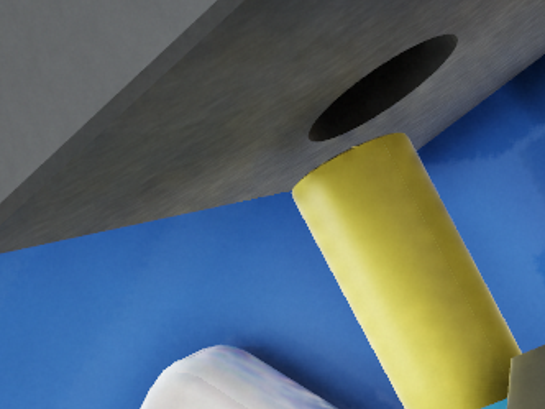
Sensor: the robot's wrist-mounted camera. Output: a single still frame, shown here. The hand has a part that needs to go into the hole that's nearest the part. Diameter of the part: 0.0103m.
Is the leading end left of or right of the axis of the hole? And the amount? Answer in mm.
Left, 5.6 mm

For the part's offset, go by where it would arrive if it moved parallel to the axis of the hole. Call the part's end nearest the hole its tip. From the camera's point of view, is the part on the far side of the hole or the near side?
The near side

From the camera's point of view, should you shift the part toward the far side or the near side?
The far side

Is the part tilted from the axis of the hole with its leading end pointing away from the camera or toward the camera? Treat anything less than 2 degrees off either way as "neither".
neither

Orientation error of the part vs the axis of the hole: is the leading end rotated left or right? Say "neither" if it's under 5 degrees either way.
Right

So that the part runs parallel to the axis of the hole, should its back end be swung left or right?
Right
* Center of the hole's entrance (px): (383, 89)
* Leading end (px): (347, 161)
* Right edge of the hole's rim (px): (458, 39)
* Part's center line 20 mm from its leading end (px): (465, 385)
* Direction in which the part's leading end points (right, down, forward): [-0.47, -0.88, -0.04]
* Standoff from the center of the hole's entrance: 3.9 mm
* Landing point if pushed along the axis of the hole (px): (319, 119)
